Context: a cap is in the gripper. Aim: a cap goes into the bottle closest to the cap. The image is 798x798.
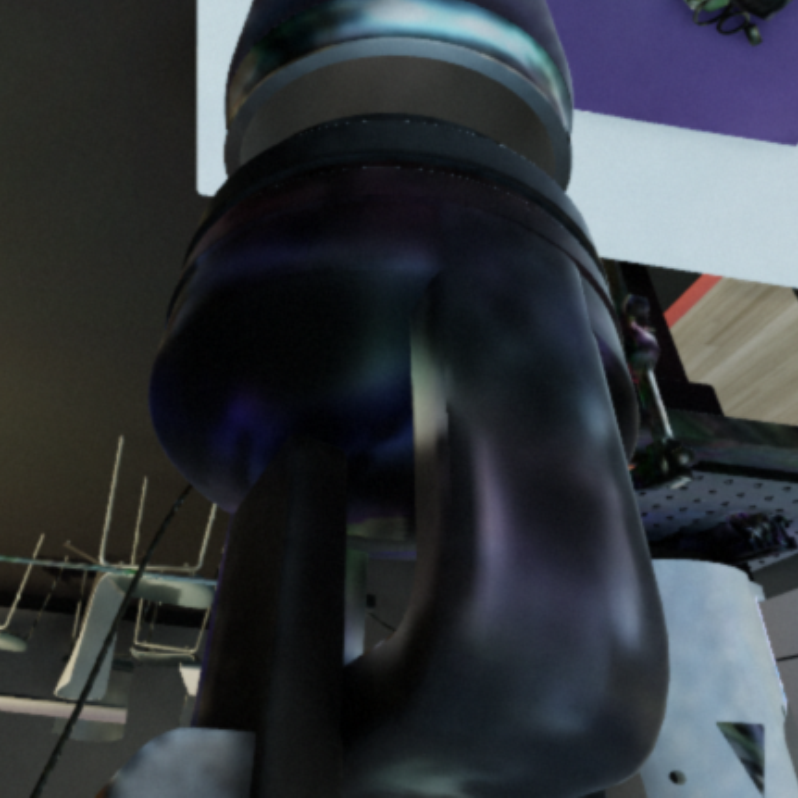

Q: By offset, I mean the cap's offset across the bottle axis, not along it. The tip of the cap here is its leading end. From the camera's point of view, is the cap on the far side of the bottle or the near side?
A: The far side

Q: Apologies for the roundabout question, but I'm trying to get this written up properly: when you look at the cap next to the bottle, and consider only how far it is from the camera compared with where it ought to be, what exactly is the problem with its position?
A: It's too far from the camera

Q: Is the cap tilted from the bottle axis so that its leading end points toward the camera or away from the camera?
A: away

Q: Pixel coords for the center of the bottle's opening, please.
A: (394, 179)

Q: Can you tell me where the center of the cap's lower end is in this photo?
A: (390, 256)

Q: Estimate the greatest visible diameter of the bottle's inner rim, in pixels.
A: 316 px

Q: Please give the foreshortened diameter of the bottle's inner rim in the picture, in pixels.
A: 214 px

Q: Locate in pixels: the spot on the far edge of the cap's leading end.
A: (389, 365)

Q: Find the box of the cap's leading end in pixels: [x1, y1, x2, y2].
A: [224, 112, 564, 365]

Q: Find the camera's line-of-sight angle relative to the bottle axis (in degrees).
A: 48 deg

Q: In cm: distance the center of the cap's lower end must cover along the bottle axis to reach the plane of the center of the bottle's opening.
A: 1.82 cm

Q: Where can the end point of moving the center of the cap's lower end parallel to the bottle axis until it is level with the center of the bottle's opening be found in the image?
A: (392, 188)

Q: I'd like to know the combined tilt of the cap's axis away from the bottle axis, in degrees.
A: 10 deg
